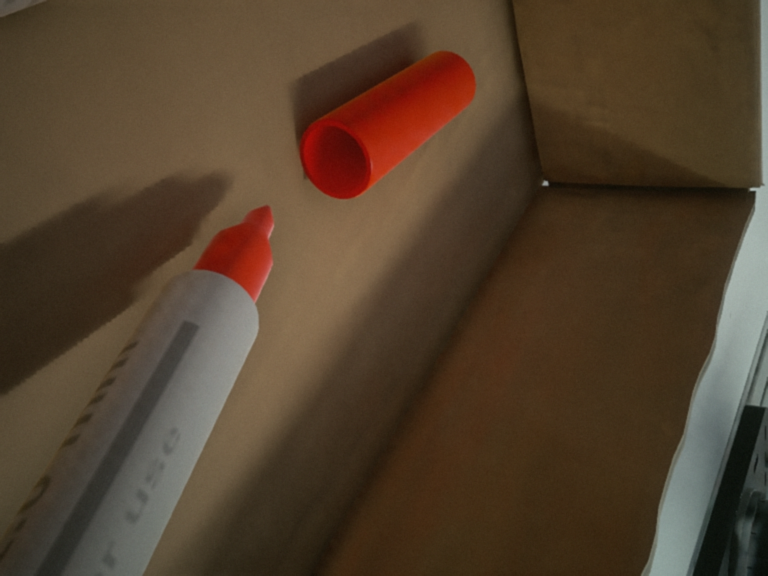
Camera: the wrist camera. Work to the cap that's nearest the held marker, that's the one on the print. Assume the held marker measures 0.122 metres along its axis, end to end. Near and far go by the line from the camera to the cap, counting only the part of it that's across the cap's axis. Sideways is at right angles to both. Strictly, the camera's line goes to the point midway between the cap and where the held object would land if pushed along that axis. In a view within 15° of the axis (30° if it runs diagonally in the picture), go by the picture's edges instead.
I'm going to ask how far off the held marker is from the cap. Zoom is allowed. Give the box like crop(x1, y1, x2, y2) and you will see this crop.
crop(0, 0, 440, 440)
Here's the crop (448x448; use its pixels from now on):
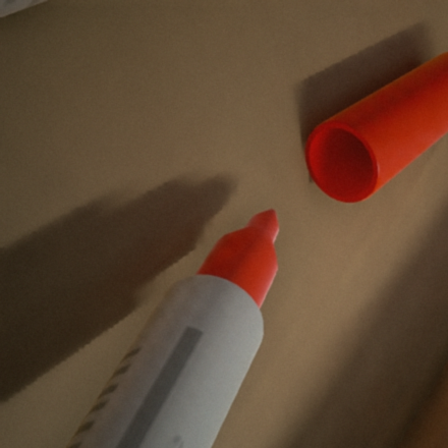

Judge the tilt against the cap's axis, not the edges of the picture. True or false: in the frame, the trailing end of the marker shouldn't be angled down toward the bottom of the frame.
True

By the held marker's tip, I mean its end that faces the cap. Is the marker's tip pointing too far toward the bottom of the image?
No

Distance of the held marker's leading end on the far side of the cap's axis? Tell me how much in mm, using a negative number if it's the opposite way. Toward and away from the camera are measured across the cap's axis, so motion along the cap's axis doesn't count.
0.4

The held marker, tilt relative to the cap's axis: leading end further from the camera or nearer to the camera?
Further

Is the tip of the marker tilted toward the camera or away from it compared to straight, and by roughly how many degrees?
Away from the camera, 9°
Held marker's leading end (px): (272, 212)
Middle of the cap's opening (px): (340, 163)
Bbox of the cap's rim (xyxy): [309, 128, 373, 197]
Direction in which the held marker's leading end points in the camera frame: [0.20, -0.60, 0.77]
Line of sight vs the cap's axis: 39°
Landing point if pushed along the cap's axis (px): (339, 165)
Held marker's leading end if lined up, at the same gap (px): (273, 210)
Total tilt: 18°
